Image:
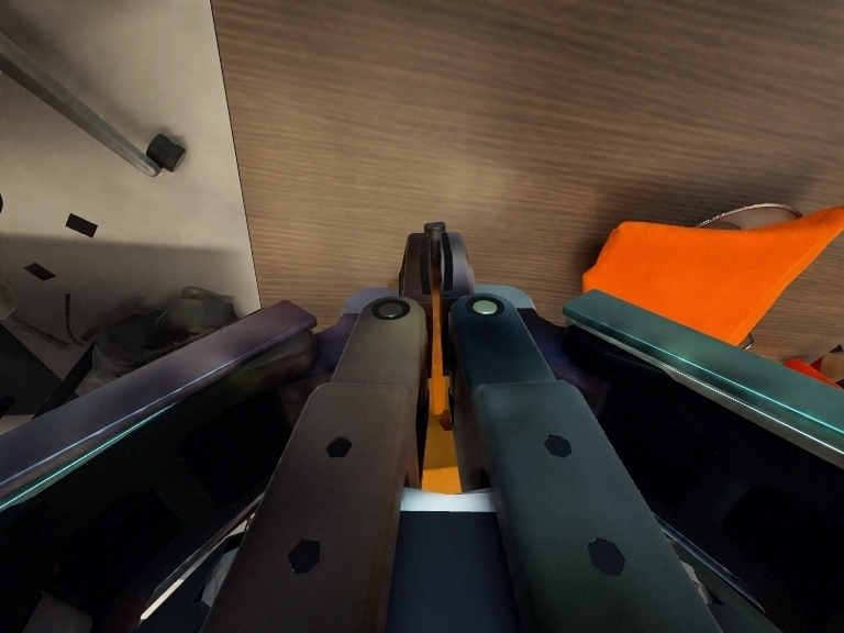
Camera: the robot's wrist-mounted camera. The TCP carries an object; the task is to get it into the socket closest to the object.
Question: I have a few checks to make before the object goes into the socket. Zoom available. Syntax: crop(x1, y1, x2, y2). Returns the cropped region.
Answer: crop(390, 340, 500, 450)
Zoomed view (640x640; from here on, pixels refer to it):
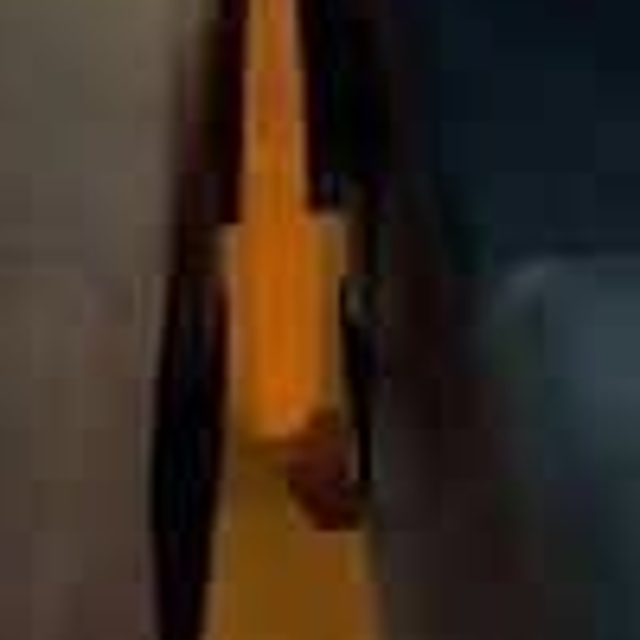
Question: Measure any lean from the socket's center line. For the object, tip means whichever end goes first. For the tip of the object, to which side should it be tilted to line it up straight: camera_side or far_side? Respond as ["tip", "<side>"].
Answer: ["tip", "camera_side"]
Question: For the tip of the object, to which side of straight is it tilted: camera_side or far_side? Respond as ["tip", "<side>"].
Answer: ["tip", "far_side"]
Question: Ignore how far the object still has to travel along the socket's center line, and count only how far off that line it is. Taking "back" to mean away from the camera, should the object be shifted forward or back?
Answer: back
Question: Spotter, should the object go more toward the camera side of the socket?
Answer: No
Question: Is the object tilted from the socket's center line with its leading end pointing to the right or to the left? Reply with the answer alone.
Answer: Right
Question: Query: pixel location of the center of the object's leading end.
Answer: (275, 406)
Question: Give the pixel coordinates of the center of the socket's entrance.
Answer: (342, 467)
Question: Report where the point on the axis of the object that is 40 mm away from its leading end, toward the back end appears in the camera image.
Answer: (271, 109)
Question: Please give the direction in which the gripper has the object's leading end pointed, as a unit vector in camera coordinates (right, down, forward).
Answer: [0.04, 0.71, 0.70]
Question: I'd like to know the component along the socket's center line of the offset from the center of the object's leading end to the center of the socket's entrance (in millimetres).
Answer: 12.0 mm
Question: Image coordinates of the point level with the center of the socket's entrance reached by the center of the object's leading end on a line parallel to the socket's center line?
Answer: (265, 479)
